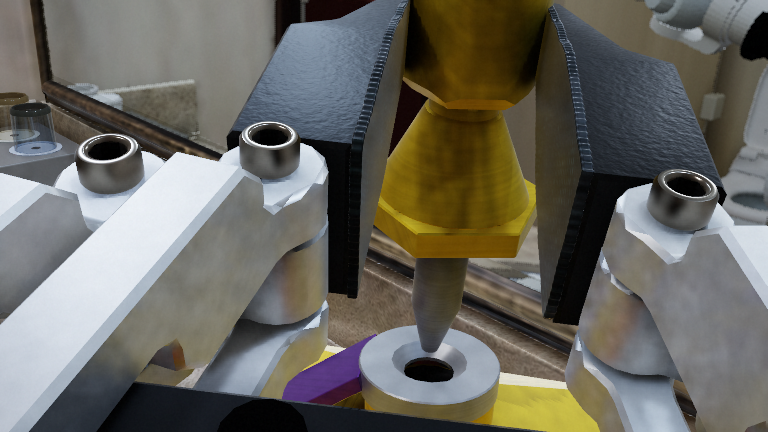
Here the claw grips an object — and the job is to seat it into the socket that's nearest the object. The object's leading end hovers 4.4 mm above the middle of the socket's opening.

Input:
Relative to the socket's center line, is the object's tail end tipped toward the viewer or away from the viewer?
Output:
Toward

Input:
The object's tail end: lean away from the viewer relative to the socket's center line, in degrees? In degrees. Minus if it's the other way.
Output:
-10

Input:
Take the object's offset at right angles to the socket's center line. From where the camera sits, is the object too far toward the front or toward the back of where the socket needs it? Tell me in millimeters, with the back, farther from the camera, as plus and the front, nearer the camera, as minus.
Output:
-2 mm
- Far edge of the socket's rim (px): [430, 342]
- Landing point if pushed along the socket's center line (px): [428, 364]

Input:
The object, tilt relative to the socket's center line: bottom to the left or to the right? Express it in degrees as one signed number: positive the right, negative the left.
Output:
-3
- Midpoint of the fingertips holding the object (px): [476, 10]
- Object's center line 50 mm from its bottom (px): [460, 128]
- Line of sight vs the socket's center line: 57 degrees
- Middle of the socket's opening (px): [429, 360]
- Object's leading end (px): [429, 346]
